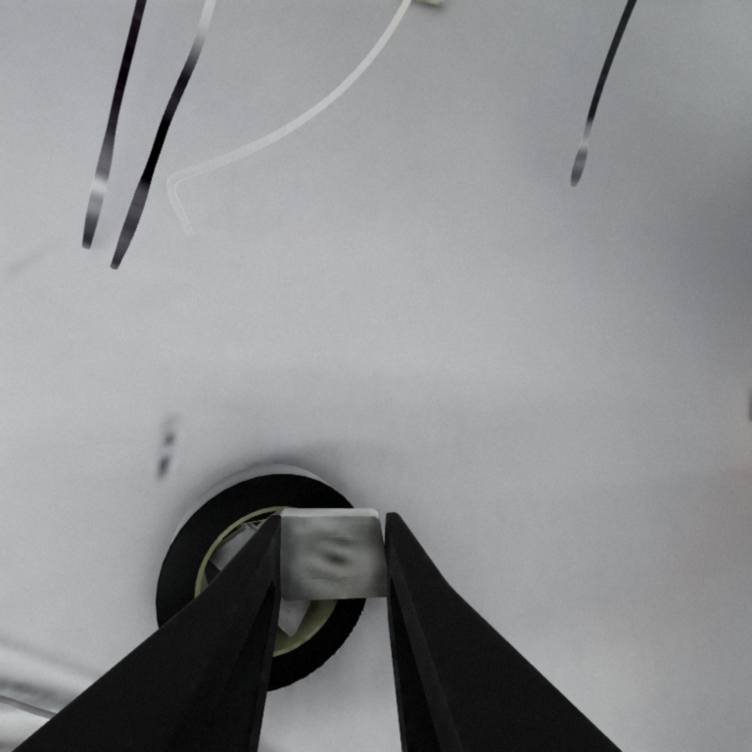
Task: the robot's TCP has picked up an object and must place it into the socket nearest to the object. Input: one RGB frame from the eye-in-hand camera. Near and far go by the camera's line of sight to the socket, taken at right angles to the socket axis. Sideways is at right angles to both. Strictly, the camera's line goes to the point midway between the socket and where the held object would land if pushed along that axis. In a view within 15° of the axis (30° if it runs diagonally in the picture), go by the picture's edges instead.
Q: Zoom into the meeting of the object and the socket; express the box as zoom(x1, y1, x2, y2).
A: zoom(90, 320, 500, 730)
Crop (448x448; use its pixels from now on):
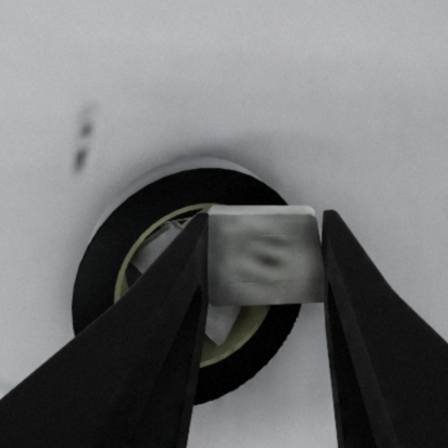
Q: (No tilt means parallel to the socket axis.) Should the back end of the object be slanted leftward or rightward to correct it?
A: It should be slanted rightward.
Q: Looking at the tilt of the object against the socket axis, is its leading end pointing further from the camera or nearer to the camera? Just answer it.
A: Further
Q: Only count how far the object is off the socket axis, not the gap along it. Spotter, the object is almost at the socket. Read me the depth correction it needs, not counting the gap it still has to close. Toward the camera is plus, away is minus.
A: -2 mm
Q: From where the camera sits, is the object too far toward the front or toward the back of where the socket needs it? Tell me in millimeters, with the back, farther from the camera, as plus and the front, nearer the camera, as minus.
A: -2 mm
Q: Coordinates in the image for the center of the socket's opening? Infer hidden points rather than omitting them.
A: (201, 284)
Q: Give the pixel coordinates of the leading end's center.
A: (268, 246)
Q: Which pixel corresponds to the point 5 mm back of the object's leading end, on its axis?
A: (267, 253)
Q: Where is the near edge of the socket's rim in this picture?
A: (168, 219)
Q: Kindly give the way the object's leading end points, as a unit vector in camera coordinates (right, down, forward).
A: [-0.07, 0.10, 0.99]
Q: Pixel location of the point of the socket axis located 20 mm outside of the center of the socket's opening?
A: (212, 325)
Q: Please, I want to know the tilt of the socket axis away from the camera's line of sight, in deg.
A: 24°
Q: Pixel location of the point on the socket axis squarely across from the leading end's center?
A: (204, 297)
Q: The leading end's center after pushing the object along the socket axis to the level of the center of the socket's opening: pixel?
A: (261, 237)
